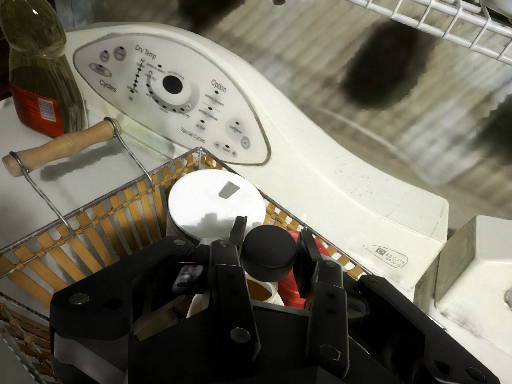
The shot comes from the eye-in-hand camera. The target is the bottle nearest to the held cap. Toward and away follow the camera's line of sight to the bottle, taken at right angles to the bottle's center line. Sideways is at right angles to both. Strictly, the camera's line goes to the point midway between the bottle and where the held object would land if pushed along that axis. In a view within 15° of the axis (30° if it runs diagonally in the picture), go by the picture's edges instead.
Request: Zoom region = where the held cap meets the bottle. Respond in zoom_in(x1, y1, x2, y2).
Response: zoom_in(200, 210, 310, 320)
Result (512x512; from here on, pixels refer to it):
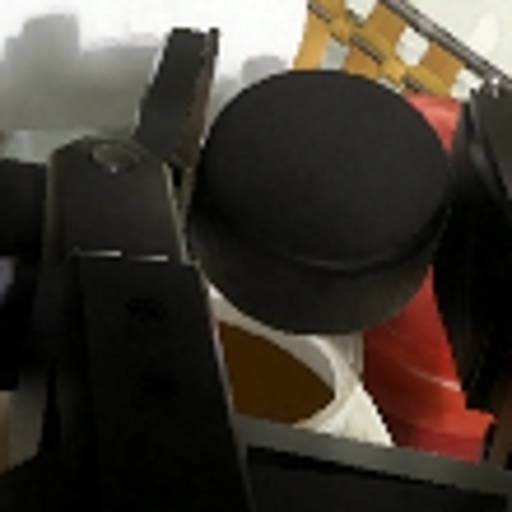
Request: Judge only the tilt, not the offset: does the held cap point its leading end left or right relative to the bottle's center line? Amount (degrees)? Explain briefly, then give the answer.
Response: Leading end at [311, 228]
10 mm back along its center line: [326, 179]
If it were straight, that would be at [335, 181]
The difference has a component of 8.7 px left
At about 8.73 px/mm, that's 8.7 / 8.73 = 1.0 mm
Its back end leans asin(1.0 / 10) = 6° that way, so its leading end points right
So: right, 6°
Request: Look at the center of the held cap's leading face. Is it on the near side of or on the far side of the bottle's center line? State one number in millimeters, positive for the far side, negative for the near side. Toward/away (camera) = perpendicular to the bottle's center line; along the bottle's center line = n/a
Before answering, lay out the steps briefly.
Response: Leading end at [311, 228], bottle at [261, 335]
Gap along the axis ≈ 14.9 mm
Pushed straight on, it lands at [279, 292]
Its miss has a component of 46.9 px to the far side
Scale that way ≈ 6.86 px/mm
Offset = 46.9 / 6.86 = 6.8 mm
So: +6.8
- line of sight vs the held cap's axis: 36°
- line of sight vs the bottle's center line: 33°
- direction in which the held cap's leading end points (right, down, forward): [-0.15, 0.71, 0.69]
